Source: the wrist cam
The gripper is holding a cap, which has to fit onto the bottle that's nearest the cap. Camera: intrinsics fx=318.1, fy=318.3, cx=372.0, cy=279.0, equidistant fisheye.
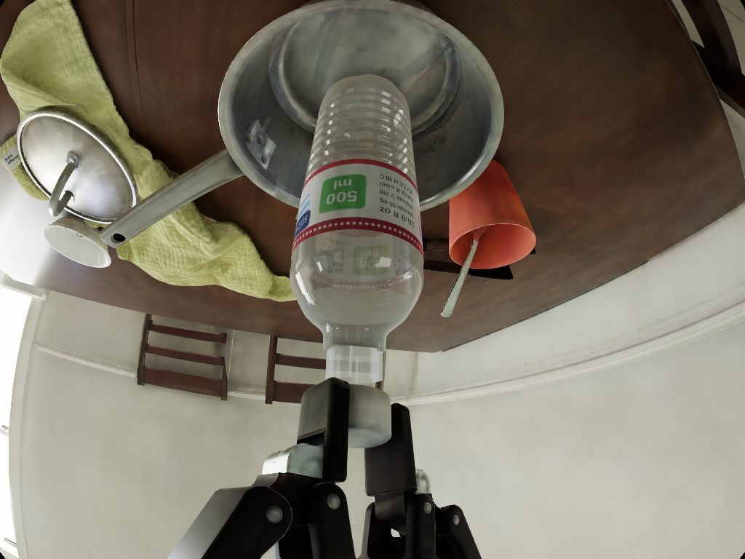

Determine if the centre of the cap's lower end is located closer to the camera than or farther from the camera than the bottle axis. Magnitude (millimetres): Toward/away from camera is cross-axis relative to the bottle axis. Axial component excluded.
Hard to tell from this view: somewhere between 19.0 mm closer and 3.0 mm closer. A closer look or another angle would help.
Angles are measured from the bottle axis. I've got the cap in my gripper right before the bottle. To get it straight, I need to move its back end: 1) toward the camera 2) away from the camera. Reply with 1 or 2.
2
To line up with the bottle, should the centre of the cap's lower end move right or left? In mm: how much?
0.3 mm left
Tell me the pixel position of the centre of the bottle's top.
(353, 380)
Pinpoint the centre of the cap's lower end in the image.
(353, 400)
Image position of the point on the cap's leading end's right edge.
(390, 401)
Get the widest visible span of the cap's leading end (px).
74
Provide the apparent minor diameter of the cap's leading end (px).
30
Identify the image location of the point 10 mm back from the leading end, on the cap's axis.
(353, 423)
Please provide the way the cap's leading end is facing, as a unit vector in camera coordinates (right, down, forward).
[-0.01, -0.69, 0.72]
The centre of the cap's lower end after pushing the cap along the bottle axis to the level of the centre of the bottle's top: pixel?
(354, 378)
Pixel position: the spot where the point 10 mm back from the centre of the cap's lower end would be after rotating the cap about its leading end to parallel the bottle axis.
(352, 424)
